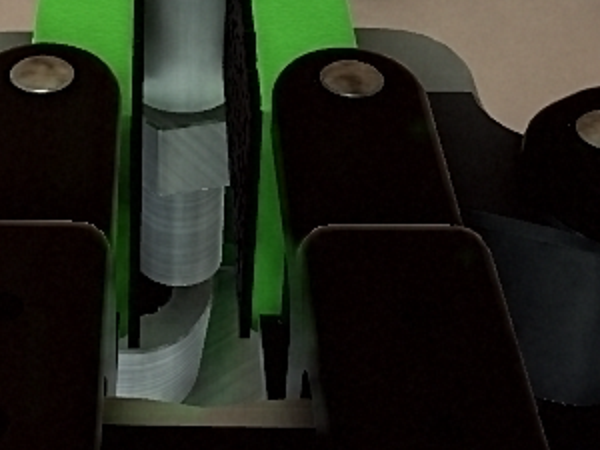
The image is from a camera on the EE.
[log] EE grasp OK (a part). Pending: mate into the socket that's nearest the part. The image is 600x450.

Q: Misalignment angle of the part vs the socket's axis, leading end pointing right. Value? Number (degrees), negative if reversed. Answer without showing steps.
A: +5
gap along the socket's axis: 4.4 mm
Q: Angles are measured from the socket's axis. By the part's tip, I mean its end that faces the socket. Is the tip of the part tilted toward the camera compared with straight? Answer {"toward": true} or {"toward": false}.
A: {"toward": true}
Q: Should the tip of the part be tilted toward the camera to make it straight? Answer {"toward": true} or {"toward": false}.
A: {"toward": false}
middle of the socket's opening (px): (129, 276)
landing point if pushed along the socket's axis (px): (174, 280)
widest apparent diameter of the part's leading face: 87 px
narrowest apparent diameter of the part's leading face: 58 px
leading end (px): (178, 258)
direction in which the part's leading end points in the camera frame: [-0.02, 0.88, 0.48]
